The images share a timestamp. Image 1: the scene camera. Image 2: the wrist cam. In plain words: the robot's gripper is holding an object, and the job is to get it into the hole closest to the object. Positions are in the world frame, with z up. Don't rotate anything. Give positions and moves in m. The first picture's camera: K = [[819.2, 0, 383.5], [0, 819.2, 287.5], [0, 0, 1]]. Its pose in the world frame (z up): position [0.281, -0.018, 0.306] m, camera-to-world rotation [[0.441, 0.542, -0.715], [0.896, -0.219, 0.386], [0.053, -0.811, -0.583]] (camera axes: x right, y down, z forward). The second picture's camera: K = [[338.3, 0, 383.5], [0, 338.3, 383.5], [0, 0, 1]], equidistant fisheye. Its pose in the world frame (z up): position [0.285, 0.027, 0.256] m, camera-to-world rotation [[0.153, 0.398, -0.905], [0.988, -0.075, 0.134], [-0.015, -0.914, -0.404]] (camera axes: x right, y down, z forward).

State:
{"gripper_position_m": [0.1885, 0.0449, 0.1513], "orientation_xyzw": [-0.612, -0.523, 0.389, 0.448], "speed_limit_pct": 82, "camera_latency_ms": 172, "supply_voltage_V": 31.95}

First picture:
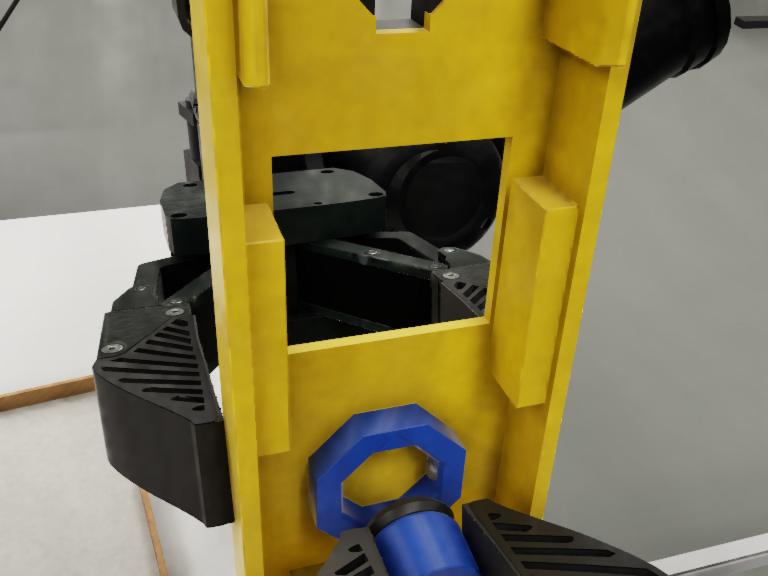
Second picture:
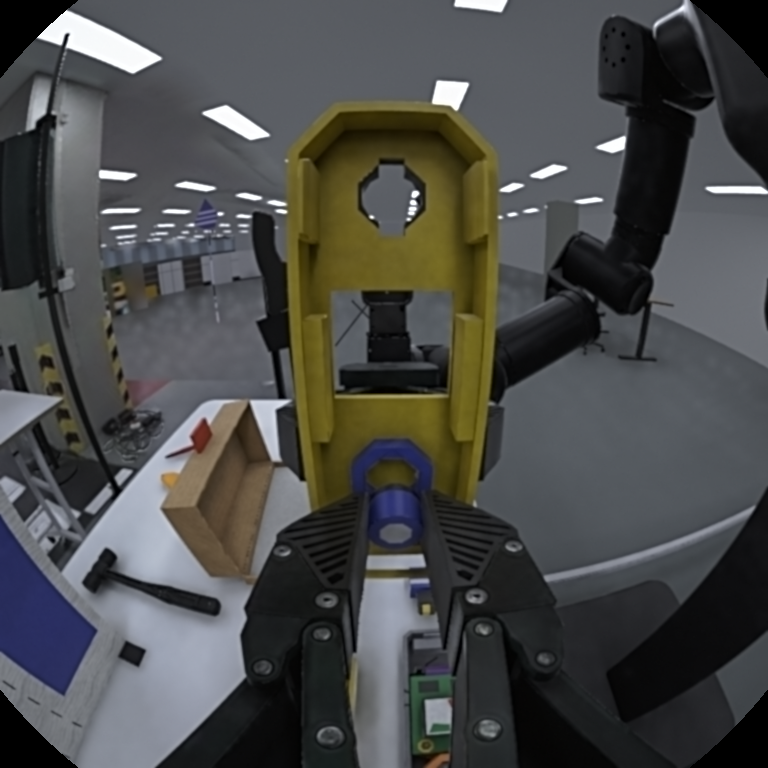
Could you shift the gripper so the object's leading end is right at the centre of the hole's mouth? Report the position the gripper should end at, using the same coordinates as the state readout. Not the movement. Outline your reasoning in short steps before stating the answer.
Now at [0.1885, 0.0449, 0.1513]
Move by [-0.0076, 0.0003, 0.0030]
x: 0.1885 - 0.0076 = 0.1809
y: 0.0449 + 0.0003 = 0.0452
z: 0.1513 + 0.0030 = 0.1543
Answer: [0.1809, 0.0452, 0.1543]
